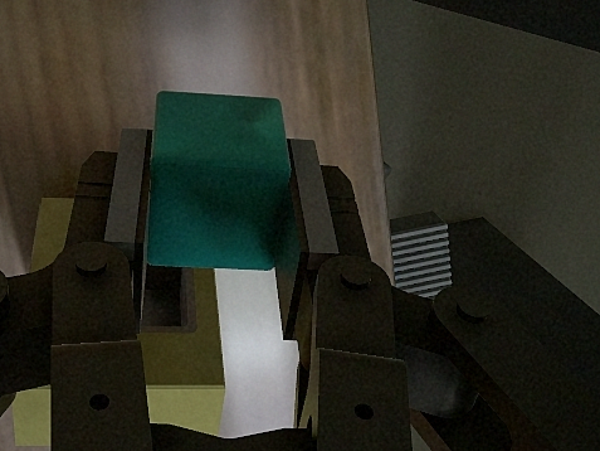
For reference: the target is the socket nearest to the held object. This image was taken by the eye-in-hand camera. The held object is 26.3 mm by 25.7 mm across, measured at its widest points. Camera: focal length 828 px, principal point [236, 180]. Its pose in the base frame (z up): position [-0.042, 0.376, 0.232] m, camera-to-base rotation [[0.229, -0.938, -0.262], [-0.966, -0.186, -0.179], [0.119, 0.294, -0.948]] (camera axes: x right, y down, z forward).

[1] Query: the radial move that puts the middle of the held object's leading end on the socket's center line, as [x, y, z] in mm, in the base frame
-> [0.9, 17.1, -9.1]
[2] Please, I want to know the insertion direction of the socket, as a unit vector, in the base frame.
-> [-0.92, -0.15, -0.36]
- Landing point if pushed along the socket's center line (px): [199, 314]
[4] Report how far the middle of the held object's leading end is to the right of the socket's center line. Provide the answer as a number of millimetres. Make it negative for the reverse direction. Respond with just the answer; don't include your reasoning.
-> 17
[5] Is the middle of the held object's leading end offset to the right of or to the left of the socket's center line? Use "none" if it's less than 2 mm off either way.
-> Right
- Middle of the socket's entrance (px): [128, 283]
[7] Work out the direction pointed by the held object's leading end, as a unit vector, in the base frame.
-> [-0.92, -0.16, -0.35]
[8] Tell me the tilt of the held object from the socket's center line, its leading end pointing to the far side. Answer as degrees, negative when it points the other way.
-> -0.9
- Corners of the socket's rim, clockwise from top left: [73, 243], [184, 245], [188, 326], [64, 325]
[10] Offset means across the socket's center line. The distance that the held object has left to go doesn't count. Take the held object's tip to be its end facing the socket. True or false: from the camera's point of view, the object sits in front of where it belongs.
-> True
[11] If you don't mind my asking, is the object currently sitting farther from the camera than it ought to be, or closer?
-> closer
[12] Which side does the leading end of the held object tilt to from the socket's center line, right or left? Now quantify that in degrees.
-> 0.8 degrees right
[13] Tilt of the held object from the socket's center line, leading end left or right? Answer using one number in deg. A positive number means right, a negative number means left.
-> 0.8
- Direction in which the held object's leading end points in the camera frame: [-0.10, 0.79, 0.60]
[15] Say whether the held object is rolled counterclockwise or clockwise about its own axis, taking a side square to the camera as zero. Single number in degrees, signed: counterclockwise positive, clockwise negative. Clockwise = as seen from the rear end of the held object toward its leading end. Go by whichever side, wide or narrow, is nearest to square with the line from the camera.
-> 4.4
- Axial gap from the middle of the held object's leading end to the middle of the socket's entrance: 27 mm
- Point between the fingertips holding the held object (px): [215, 188]
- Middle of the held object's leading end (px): [209, 229]
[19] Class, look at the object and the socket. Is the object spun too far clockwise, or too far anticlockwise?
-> clockwise
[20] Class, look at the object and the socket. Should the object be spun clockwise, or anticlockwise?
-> anticlockwise
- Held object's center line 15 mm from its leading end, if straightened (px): [216, 174]
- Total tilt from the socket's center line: 1.2 degrees
